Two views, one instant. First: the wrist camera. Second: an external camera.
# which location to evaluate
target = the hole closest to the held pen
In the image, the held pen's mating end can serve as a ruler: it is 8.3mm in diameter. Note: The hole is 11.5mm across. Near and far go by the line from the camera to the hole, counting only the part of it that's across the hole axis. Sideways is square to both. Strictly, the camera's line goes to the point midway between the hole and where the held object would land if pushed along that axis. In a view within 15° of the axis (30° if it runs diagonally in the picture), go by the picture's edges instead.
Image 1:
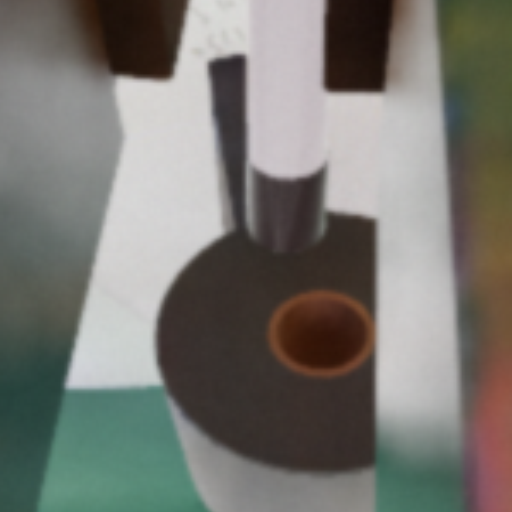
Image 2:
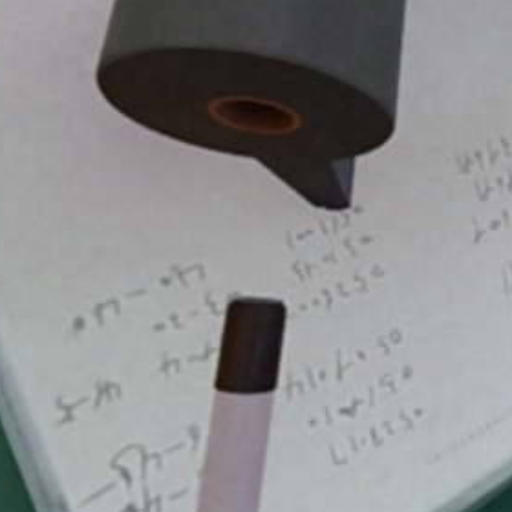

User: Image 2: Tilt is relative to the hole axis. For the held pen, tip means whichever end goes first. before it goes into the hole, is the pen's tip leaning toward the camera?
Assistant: yes
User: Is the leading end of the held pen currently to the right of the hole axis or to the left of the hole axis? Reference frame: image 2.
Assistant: Right
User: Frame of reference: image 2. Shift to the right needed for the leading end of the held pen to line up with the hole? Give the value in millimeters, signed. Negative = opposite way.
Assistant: -4
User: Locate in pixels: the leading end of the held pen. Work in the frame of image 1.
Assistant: [286, 232]
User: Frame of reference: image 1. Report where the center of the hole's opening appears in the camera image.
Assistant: [322, 333]
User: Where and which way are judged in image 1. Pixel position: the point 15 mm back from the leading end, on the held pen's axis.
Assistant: [288, 133]
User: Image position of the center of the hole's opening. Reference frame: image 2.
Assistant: [255, 116]
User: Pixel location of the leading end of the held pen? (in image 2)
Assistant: [258, 299]
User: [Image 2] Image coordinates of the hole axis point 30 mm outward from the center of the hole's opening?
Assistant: [223, 313]
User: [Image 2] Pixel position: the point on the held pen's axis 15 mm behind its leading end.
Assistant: [242, 408]
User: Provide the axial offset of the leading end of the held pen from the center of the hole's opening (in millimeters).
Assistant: 28 mm
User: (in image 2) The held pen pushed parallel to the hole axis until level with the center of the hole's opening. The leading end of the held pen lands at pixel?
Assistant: [285, 119]
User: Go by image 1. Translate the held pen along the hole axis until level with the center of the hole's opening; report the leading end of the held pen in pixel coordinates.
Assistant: [287, 334]
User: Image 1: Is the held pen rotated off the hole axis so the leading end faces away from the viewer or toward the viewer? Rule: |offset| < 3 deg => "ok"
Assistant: Toward
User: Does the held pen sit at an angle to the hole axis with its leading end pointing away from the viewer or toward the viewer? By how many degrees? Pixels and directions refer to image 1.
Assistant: Toward, 13 deg
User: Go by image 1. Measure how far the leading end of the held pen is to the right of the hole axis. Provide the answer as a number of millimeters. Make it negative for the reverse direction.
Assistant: -4
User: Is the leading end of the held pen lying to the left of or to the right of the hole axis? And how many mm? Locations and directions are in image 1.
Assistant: Left, 4 mm
